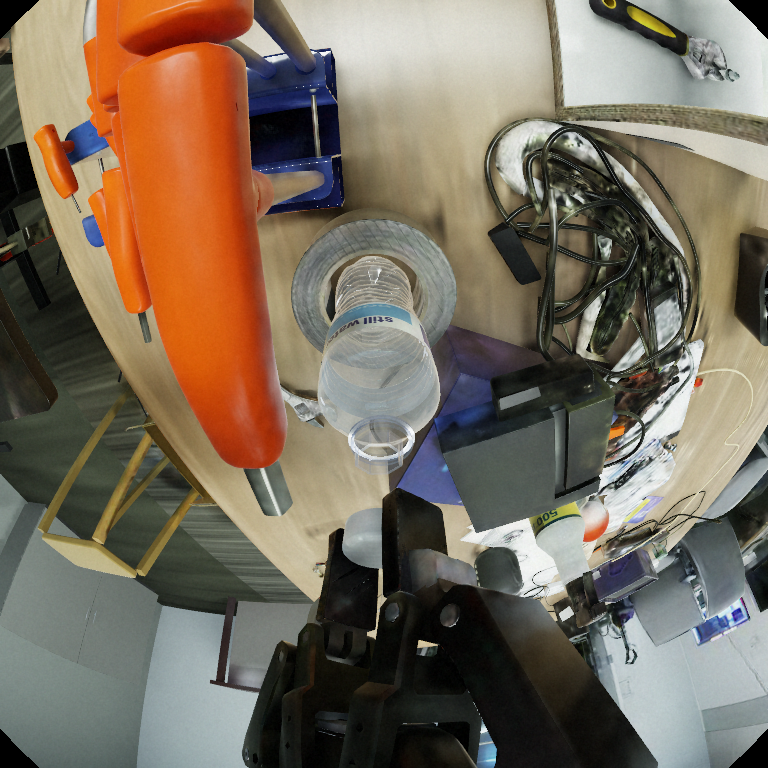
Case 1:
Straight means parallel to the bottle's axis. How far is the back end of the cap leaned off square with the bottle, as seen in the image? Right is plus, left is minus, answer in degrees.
-2.5°

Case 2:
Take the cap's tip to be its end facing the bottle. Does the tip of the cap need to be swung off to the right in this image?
No.

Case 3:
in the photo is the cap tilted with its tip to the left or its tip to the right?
right

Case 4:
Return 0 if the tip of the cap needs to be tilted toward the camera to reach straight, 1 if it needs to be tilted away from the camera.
0

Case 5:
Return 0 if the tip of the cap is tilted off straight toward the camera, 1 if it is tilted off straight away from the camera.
1
